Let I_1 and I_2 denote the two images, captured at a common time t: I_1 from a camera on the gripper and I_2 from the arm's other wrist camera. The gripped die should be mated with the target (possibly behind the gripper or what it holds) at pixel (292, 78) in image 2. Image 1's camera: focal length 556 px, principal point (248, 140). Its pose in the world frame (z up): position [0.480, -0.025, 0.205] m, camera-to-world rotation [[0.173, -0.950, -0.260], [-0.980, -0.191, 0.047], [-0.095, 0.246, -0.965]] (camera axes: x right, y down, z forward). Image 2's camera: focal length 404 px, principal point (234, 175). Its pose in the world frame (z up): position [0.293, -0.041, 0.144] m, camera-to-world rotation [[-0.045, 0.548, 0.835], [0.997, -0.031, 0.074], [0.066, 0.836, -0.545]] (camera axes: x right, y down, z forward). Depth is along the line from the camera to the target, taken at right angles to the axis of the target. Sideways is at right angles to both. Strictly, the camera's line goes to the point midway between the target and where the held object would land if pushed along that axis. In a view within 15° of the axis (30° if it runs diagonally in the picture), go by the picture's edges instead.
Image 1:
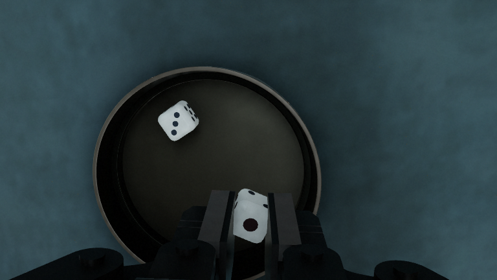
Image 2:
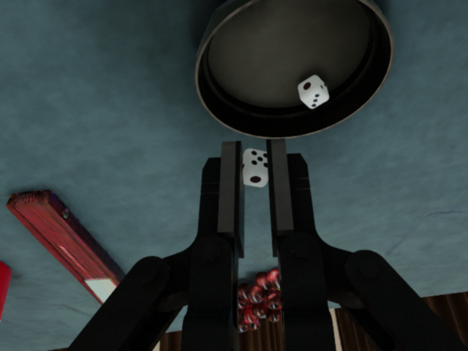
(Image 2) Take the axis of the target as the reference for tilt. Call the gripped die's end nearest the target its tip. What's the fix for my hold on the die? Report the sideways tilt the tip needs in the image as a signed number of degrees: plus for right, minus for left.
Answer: -3.7°
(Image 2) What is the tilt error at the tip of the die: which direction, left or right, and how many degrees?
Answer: Right, 3.7°
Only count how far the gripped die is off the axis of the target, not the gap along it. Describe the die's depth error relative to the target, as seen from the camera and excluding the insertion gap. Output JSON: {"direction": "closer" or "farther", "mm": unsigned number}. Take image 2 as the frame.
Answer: {"direction": "farther", "mm": 3.6}
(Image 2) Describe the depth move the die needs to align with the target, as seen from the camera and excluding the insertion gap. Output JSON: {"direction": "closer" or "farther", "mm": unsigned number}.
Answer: {"direction": "closer", "mm": 3.6}
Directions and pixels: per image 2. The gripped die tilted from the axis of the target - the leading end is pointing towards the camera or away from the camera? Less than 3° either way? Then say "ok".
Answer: Away
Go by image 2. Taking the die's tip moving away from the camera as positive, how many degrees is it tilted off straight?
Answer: 5.7°
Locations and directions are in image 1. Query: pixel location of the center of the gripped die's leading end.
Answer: (251, 206)
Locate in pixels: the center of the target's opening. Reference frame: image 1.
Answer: (204, 182)
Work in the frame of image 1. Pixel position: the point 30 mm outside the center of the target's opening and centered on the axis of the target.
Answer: (188, 214)
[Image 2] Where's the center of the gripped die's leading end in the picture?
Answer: (255, 156)
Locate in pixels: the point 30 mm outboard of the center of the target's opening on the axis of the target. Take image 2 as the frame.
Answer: (304, 133)
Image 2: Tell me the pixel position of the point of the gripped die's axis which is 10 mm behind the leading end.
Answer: (255, 177)
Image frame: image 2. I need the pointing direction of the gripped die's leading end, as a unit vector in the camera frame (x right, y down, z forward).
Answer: [0.02, -0.79, 0.62]
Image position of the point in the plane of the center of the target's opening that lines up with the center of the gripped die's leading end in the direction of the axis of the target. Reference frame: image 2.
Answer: (247, 92)
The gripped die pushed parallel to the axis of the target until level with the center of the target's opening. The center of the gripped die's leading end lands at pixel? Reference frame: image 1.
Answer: (260, 171)
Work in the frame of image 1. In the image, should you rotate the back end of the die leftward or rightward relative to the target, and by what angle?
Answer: Leftward, 5.7°
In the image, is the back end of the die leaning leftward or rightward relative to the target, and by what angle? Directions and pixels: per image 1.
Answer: Rightward, 5.7°
